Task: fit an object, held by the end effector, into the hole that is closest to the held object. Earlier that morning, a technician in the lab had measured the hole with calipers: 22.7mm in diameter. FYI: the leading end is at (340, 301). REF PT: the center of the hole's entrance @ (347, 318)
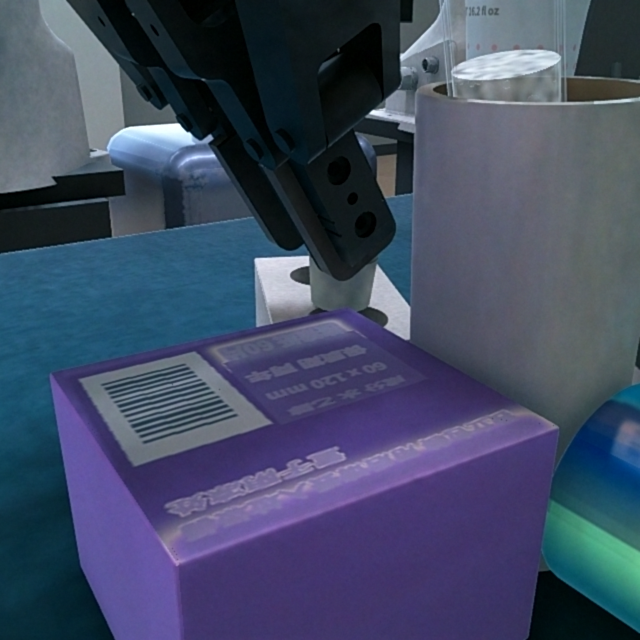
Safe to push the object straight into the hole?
No. Swing the object's top 3° to the left and 2° further from the camera, pivoting on its leading end. Shift the object 2.1 mm to the right and 5.9 mm nearer to the camera. Then push it straight in.
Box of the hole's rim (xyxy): [306, 303, 388, 334]
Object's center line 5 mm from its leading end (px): (341, 285)
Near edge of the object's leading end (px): (339, 313)
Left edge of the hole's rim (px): (306, 317)
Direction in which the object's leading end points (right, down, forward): [-0.05, 0.91, 0.41]
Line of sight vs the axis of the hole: 68°
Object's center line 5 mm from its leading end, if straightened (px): (340, 284)
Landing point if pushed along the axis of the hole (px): (340, 310)
